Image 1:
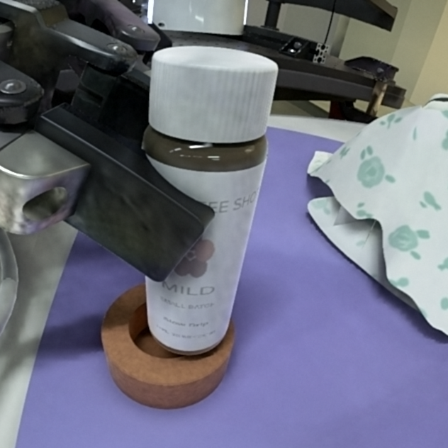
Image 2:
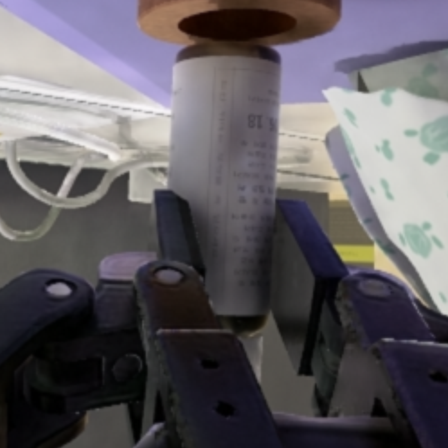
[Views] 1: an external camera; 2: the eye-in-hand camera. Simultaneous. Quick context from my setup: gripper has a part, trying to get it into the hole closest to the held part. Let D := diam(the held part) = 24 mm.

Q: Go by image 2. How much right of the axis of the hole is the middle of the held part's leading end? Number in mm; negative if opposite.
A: -2
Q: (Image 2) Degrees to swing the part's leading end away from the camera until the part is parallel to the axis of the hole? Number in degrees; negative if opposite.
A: 0
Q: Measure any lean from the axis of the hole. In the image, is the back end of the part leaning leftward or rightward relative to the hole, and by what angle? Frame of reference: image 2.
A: Leftward, 2°
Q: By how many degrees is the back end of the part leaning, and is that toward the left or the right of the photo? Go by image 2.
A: 2°, toward the left.
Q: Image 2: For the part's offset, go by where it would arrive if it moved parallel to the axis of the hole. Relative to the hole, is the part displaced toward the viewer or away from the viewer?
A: Away from the viewer
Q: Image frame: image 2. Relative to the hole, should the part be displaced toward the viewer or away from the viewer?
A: Toward the viewer
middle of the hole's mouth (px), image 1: [168, 325]
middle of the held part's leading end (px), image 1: [188, 324]
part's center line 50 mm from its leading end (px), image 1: [201, 178]
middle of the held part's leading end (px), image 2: [228, 51]
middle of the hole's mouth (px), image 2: [236, 25]
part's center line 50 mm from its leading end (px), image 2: [216, 273]
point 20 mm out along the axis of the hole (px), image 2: [234, 117]
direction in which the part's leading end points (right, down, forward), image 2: [0.05, -1.00, 0.01]
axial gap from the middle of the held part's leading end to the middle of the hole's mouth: 4 mm
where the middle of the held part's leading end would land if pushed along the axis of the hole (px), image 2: [228, 33]
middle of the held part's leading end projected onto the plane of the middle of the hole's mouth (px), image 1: [187, 333]
